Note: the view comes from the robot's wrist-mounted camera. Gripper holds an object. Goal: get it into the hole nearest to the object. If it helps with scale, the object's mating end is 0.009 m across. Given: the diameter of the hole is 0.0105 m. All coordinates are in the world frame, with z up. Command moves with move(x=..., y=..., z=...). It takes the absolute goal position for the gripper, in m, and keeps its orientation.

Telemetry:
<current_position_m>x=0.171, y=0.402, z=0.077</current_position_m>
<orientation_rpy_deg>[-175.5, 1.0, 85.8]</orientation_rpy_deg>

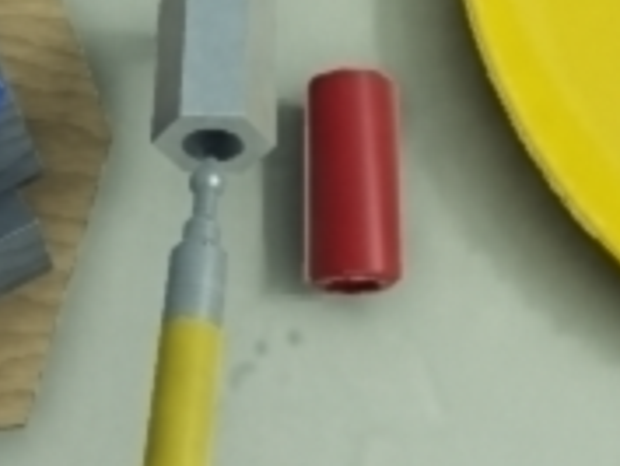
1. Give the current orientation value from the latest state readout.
[-175.5, 1.0, 85.8]

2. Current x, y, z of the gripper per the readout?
x=0.171, y=0.402, z=0.077
